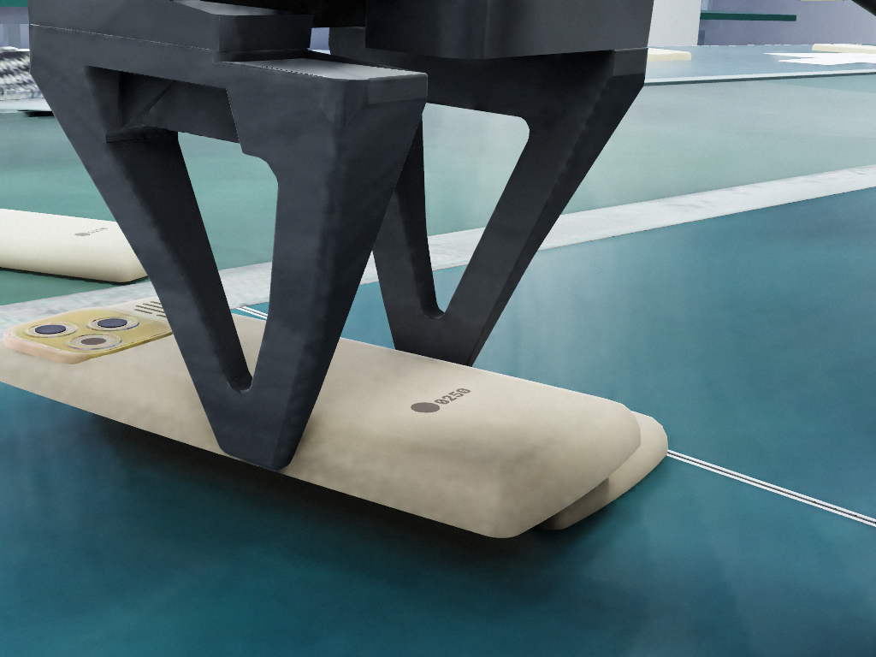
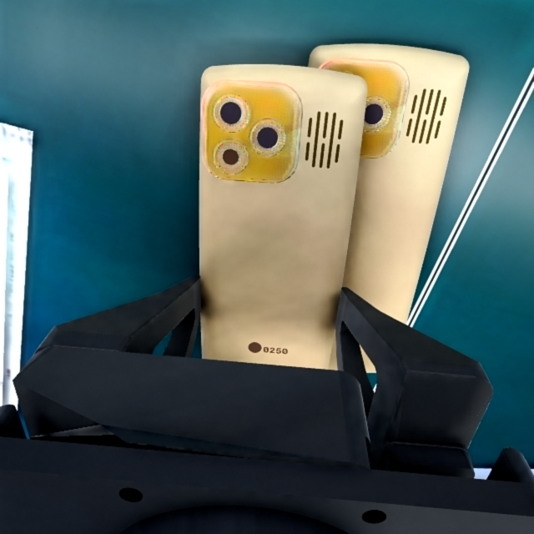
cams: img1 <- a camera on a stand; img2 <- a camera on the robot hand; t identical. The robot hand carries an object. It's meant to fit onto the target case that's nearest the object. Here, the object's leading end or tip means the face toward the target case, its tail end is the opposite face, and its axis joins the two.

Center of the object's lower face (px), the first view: (292, 406)
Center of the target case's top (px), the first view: (358, 375)
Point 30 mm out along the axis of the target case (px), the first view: (361, 248)
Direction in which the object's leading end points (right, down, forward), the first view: [-0.03, 0.96, 0.28]
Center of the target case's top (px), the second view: (359, 244)
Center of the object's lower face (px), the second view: (271, 260)
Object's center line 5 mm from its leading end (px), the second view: (271, 267)
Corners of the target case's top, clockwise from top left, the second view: (313, 56), (464, 62), (391, 374), (288, 368)
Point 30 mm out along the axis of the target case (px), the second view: (373, 286)
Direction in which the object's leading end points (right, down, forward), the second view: [0.06, -0.48, 0.88]
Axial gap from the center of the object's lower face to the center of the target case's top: 3.4 mm
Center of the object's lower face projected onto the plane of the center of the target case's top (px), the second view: (272, 256)
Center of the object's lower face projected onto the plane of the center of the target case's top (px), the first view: (292, 421)
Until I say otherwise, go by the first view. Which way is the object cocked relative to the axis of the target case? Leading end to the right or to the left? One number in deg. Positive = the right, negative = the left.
1
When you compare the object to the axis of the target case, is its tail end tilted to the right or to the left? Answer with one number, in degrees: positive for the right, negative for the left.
-1
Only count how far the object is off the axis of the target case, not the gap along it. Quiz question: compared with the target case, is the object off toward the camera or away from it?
Toward it
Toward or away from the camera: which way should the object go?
Away from the camera
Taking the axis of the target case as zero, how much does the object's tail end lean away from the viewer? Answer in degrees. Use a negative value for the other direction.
0
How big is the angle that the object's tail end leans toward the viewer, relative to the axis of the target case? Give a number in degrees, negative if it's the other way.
0
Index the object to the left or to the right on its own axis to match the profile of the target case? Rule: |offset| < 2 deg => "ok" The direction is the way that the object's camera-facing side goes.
ok
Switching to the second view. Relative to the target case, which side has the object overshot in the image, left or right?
Left
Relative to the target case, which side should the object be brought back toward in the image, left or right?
Right
